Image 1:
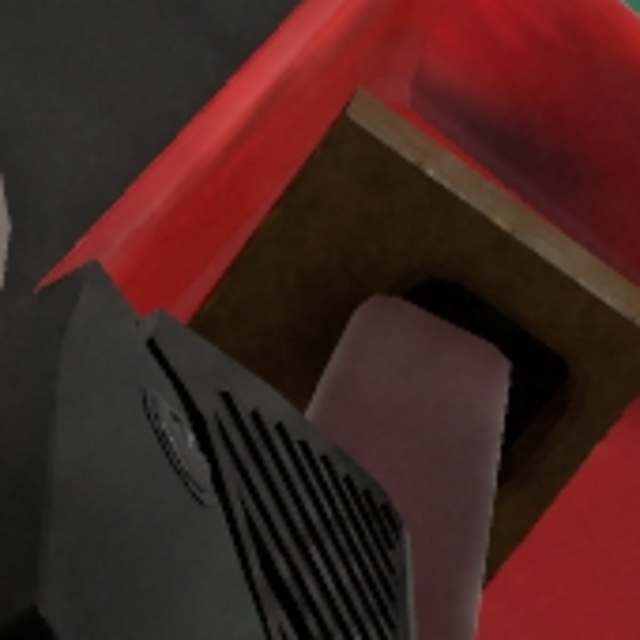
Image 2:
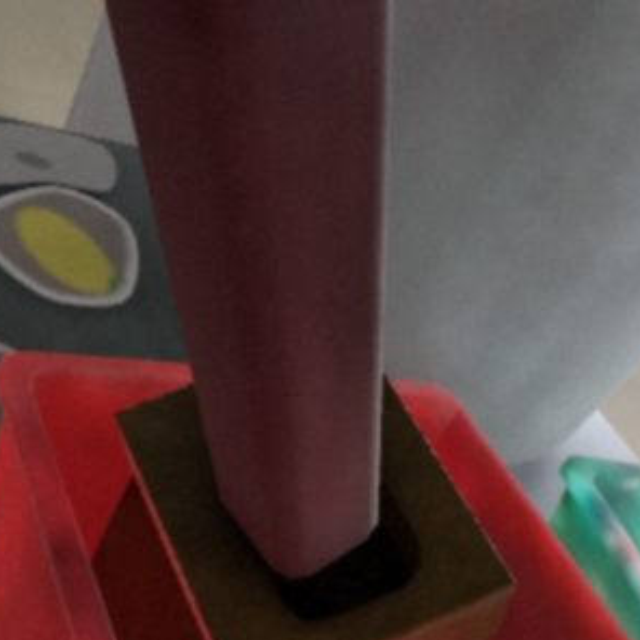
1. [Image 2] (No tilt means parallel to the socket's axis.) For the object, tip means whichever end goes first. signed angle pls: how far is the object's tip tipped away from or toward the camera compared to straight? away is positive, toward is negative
-1.5°
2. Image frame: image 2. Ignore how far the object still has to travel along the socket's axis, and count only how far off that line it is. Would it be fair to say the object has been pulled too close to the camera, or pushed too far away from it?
pushed
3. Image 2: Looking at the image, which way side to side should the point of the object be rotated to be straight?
Left
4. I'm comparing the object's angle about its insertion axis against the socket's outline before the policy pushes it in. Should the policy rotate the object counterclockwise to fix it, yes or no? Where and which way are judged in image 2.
No.
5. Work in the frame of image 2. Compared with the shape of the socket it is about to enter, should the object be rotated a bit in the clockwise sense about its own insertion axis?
Yes
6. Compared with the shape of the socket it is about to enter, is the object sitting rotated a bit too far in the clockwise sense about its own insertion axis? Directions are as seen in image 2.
No
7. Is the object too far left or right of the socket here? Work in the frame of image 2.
left
